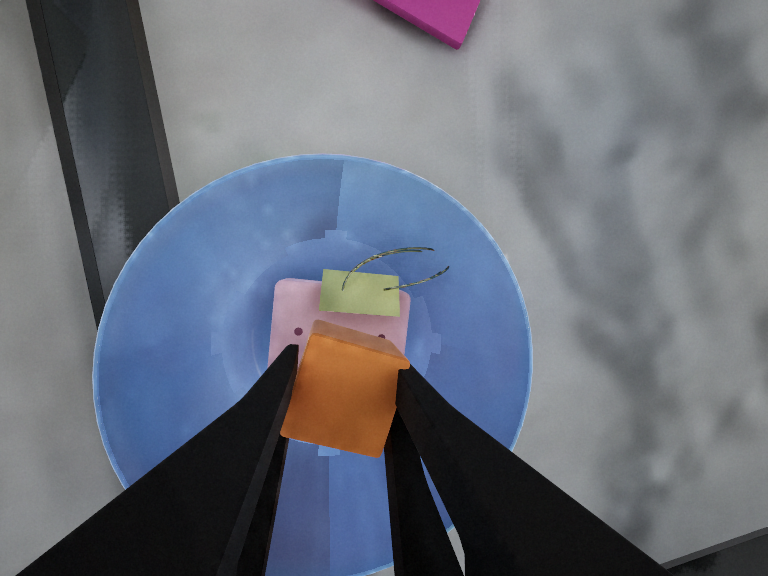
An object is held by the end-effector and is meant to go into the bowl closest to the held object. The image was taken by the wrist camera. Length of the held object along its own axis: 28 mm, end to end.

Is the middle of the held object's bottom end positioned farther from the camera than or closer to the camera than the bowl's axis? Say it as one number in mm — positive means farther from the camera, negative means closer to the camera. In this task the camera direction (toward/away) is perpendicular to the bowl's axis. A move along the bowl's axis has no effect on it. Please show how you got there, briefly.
Leading end at [341, 368], bowl at [337, 372]
Gap along the axis ≈ 2.1 mm
Pushed straight in, it lands at [341, 366]
Its miss has a component of 5.1 px closer to the camera
Scale that way ≈ 2.87 px/mm
Offset = 5.1 / 2.87 = 1.8 mm
Answer: -1.8
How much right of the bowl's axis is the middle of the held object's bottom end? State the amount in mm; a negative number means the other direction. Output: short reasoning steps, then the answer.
Leading end at [341, 368], bowl at [337, 372]
Gap along the axis ≈ 2.1 mm
Pushed straight in, it lands at [341, 366]
Its miss has a component of 5.5 px right
Scale that way ≈ 2.96 px/mm
Offset = 5.5 / 2.96 = 1.9 mm
Answer: 1.9
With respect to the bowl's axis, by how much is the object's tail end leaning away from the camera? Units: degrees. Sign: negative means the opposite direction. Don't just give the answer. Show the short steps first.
If it were straight, the object would be seen about 15° from end-on
It's seen about 16° from end-on
Its tail end leans 16 - 15 = 1° farther from the camera, so its leading end points closer to the camera
Answer: 1
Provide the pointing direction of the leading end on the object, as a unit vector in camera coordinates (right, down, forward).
[-0.17, -0.05, 0.98]
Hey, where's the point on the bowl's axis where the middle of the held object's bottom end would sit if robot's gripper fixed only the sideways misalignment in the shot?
[337, 374]
